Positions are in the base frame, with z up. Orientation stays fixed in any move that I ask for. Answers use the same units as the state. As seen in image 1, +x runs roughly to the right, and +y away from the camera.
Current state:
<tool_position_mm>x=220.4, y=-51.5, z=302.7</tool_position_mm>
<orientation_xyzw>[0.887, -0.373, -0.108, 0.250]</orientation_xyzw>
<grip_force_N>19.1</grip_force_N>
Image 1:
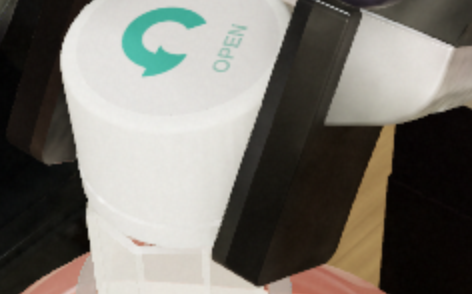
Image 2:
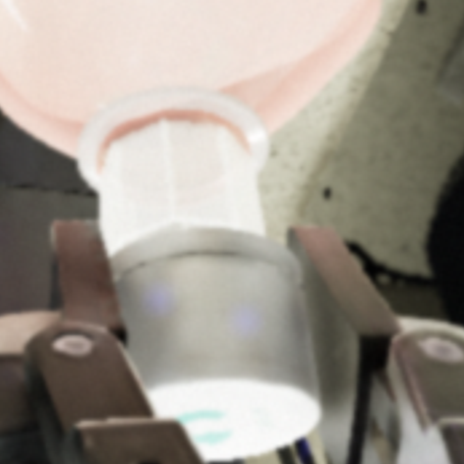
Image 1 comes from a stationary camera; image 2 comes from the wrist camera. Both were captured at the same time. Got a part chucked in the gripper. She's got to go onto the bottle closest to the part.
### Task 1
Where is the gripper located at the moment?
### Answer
x=220.4, y=-51.5, z=302.7
